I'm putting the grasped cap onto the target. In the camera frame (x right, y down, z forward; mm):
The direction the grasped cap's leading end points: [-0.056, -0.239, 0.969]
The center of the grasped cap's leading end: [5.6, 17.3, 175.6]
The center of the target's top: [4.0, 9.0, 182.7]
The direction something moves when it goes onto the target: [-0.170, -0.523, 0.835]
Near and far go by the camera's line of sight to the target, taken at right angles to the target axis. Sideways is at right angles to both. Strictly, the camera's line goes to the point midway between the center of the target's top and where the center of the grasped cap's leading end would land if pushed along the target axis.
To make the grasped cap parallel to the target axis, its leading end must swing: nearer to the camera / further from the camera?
Nearer
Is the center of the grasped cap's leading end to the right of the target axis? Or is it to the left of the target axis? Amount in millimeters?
1.1 mm left
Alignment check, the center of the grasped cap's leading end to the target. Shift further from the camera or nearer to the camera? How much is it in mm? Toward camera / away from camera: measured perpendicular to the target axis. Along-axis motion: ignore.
3.1 mm nearer
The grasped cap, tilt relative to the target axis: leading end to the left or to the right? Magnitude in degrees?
1.1 degrees right
